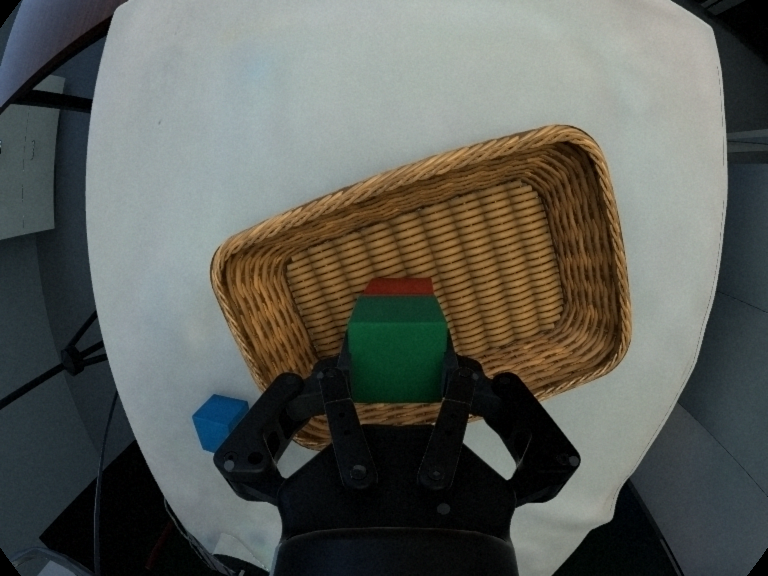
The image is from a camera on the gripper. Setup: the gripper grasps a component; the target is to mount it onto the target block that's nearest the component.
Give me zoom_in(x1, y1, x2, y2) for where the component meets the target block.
zoom_in(320, 260, 440, 380)
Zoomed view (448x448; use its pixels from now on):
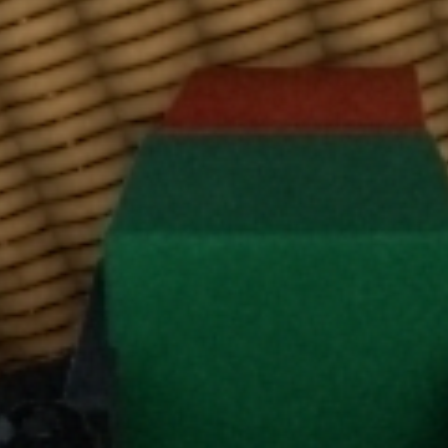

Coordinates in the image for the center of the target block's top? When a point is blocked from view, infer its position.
(293, 256)

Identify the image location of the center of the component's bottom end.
(288, 261)

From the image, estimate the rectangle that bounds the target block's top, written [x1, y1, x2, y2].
[152, 125, 429, 375]

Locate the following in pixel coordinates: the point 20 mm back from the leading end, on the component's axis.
(289, 308)

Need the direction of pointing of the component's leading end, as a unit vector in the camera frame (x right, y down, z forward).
[0.04, -0.26, 0.97]

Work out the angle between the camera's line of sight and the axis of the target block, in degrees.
22

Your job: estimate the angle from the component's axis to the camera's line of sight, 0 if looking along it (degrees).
22

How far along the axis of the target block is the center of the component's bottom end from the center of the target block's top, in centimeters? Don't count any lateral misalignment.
0.84 cm

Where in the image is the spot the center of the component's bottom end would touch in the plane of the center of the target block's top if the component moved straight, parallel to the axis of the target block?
(291, 244)

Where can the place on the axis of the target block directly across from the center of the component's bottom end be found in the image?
(290, 274)

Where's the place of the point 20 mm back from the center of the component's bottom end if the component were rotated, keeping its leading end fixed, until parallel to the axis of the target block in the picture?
(281, 308)

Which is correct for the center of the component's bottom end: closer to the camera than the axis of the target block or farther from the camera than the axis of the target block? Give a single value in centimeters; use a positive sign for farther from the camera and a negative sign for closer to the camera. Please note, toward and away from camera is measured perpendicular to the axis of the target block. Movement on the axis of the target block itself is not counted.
-0.24

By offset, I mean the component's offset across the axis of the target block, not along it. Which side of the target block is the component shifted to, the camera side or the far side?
The camera side, 2.4 mm.

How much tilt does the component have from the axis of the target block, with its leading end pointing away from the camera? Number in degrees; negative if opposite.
0

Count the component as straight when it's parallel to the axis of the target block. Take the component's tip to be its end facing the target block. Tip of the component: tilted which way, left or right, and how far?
4° to the left

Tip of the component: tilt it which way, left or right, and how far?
4° to the right

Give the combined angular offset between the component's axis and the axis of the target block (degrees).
4
